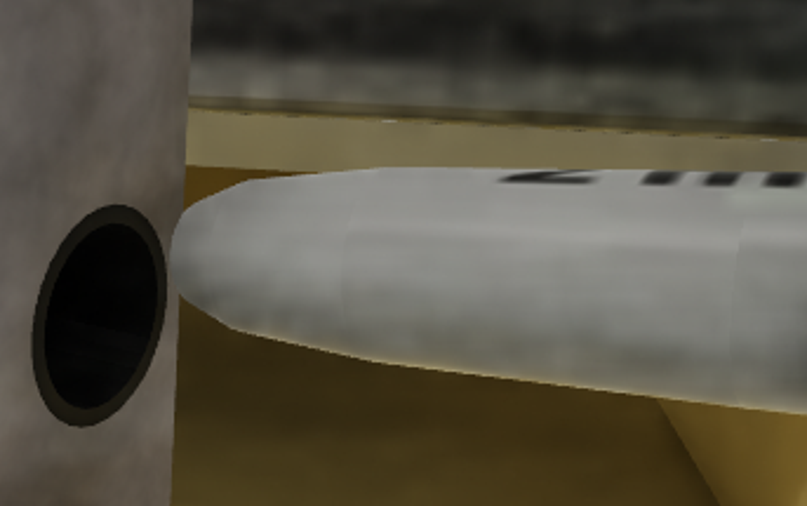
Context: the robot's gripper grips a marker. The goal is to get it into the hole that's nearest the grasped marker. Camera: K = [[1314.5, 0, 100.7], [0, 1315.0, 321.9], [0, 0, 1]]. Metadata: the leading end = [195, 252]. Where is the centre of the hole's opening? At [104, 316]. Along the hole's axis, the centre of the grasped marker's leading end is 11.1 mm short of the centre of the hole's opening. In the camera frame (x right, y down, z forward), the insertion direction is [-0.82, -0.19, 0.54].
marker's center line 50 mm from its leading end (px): [731, 287]
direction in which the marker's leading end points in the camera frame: [-0.82, -0.09, 0.57]
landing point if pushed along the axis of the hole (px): [105, 236]

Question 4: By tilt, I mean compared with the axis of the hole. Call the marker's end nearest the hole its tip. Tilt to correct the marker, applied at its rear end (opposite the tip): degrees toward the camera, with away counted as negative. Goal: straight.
-2°

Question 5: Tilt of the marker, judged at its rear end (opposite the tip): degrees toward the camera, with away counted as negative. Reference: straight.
2°

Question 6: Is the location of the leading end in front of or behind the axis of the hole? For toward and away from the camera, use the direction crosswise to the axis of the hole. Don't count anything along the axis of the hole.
in front

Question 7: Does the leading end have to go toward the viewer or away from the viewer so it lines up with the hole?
away
